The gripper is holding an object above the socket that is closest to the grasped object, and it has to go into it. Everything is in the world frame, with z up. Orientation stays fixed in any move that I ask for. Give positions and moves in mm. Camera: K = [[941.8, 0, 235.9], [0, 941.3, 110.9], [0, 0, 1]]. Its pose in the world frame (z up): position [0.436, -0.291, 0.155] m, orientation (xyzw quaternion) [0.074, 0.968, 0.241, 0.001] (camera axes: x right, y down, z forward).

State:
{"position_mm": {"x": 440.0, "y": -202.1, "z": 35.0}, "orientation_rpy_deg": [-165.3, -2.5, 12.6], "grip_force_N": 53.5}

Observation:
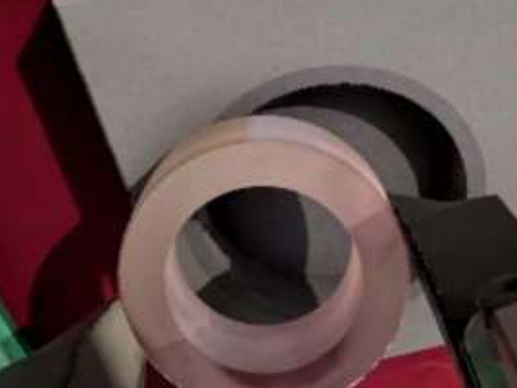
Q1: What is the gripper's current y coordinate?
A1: -202.1 mm
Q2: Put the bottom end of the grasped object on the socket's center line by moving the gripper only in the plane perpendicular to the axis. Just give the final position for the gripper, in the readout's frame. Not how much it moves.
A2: {"x": 427.6, "y": -201.2, "z": 35.0}
